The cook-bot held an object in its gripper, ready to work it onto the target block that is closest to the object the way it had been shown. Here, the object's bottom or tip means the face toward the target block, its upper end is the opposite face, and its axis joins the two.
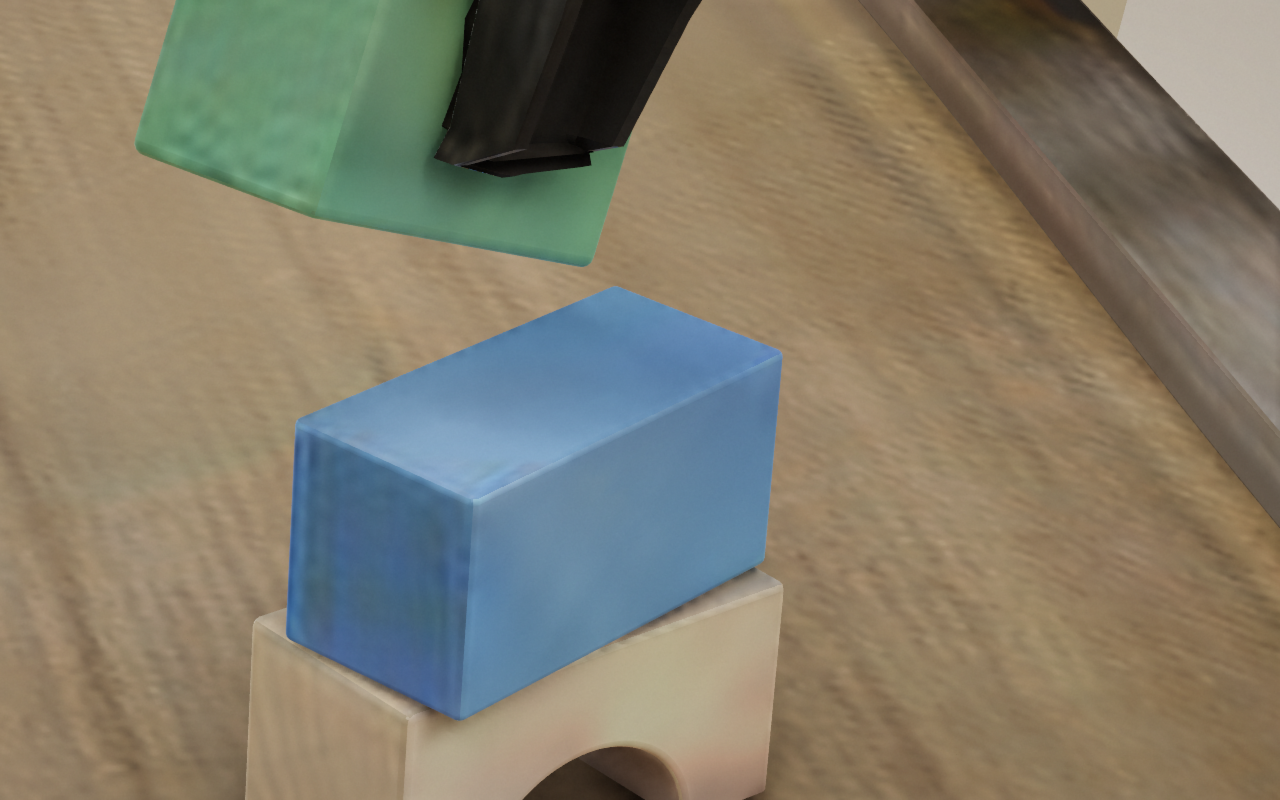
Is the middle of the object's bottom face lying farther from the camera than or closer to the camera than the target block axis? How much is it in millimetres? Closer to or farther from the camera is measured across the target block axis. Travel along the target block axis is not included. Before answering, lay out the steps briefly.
Bottom at [366, 212], target block at [544, 384]
Gap along the axis ≈ 16.1 mm
Pushed straight on, it lands at [359, 335]
Its miss has a component of 37.2 px farther from the camera
Scale that way ≈ 3.56 px/mm
Offset = 37.2 / 3.56 = 10.4 mm
Answer: Farther, 10.4 mm
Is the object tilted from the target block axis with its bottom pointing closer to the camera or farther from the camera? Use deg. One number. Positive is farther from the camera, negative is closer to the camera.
-19
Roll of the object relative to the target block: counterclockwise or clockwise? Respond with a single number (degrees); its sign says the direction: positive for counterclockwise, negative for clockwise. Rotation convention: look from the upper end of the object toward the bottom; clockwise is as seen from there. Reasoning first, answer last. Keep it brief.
Across its bottom, its midline runs from [273, 178] to [461, 247]
Matched to the target block, that would run from [274, 178] to [460, 247]
So it's rolled about 1° counterclockwise
Answer: +1
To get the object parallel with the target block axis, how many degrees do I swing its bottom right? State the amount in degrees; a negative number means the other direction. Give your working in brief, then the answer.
Bottom at [366, 212]
20 mm back along its center line: [415, 50]
If it were straight, that would be at [374, 54]
The difference has a component of 39.5 px right
At about 8.56 px/mm, that's 39.5 / 8.56 = 4.6 mm
Its upper end leans asin(4.6 / 20) = 13° that way, so its bottom points left
Answer: +13
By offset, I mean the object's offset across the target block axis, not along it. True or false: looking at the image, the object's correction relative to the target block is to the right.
True
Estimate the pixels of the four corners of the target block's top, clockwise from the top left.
[287, 419], [607, 278], [790, 350], [475, 500]
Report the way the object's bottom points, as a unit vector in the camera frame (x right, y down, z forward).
[-0.29, 0.95, 0.10]
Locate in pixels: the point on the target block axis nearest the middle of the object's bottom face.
[553, 259]
